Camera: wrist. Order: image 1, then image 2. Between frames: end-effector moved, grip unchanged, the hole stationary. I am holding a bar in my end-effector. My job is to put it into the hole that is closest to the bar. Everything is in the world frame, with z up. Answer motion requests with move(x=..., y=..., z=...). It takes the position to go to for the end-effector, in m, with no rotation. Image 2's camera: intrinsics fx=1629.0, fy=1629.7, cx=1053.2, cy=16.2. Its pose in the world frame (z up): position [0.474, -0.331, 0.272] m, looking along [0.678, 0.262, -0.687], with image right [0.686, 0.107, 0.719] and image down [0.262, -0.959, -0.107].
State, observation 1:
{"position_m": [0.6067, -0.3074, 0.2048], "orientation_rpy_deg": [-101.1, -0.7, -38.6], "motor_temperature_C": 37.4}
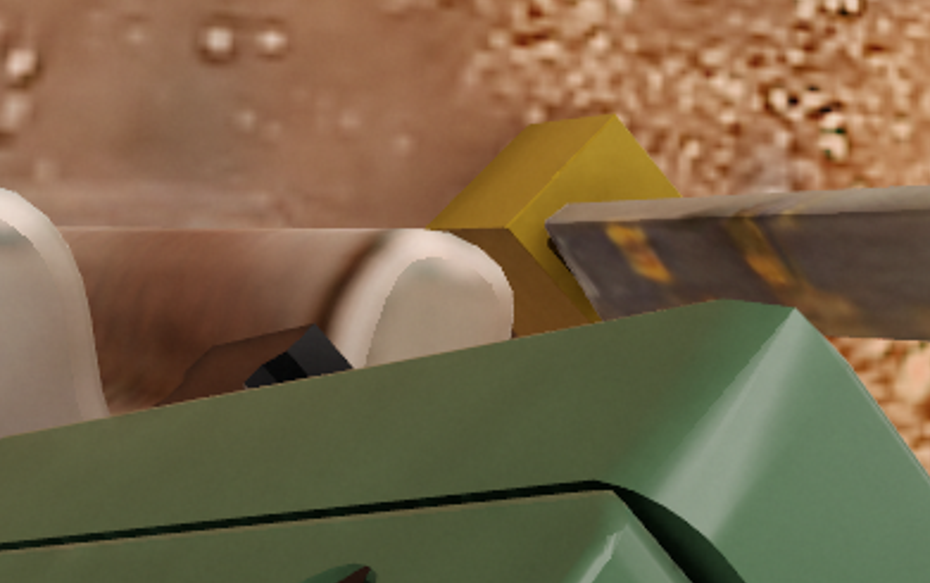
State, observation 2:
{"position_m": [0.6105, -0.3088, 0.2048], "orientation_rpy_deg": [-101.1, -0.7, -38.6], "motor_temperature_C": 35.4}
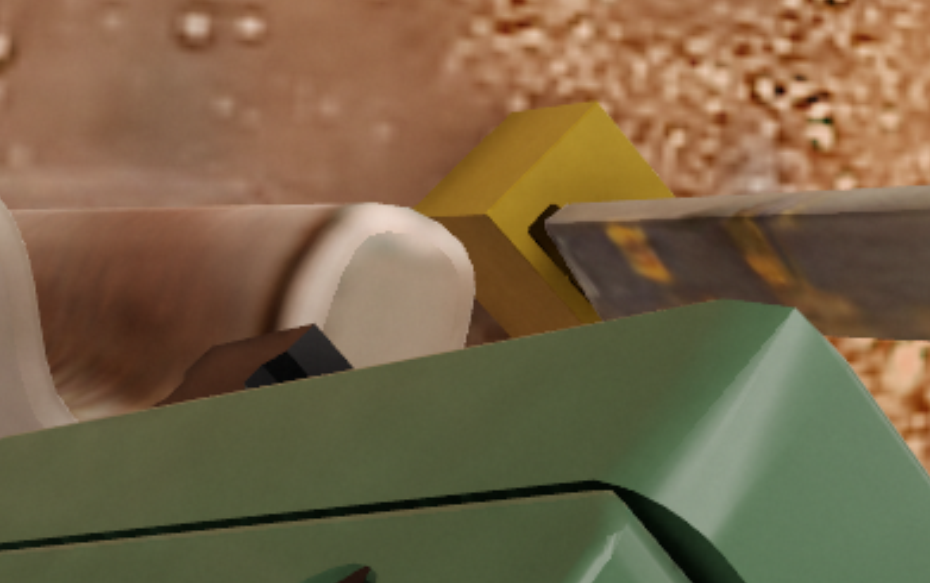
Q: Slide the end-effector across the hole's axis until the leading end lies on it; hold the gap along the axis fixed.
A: move(x=0.6099, y=-0.3085, z=0.2048)
